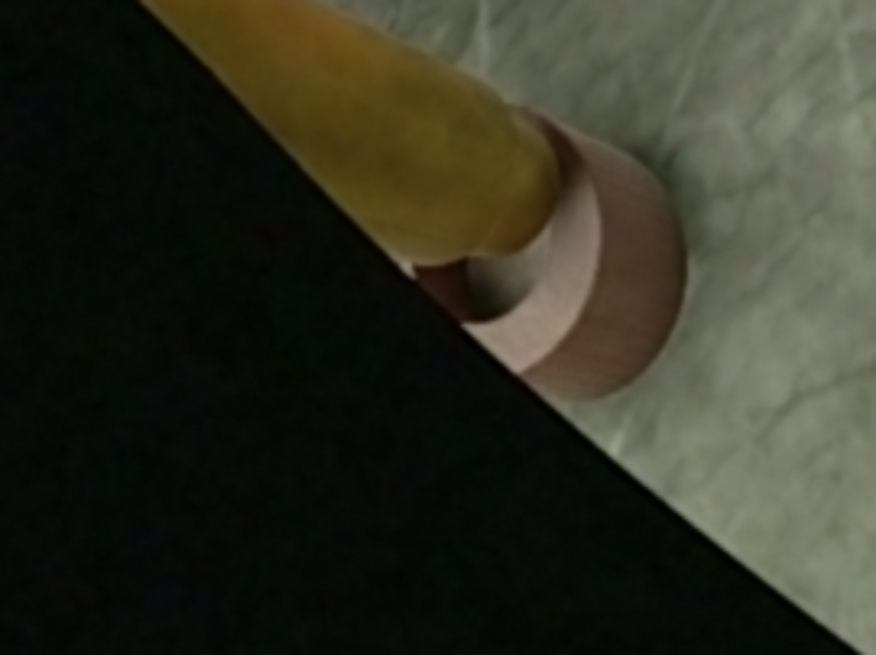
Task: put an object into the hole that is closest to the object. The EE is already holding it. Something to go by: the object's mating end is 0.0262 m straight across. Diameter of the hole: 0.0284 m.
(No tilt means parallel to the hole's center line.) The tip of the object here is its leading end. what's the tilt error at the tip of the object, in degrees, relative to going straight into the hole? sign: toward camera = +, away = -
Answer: -3°
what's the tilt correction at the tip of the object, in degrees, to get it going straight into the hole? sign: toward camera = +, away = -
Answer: +3°
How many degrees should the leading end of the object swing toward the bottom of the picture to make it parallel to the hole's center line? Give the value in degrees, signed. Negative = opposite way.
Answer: 1
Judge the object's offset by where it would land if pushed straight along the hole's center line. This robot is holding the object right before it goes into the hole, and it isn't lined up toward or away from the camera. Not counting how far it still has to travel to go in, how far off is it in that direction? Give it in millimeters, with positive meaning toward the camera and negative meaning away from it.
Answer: +2.9 mm
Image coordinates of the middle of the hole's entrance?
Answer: (478, 239)
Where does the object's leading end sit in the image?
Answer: (500, 188)
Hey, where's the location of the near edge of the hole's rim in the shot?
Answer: (545, 264)
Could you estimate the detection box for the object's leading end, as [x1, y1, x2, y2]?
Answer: [442, 120, 561, 258]
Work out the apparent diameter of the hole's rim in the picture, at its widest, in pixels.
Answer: 169 px
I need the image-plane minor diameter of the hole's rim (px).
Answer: 137 px
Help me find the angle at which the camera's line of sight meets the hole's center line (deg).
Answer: 34°
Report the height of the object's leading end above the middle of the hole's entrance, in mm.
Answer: 2.7 mm
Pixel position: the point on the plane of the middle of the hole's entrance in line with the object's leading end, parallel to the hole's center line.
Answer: (508, 191)
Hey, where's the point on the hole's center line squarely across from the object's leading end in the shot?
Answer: (469, 237)
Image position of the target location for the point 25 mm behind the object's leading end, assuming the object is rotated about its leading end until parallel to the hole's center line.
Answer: (418, 157)
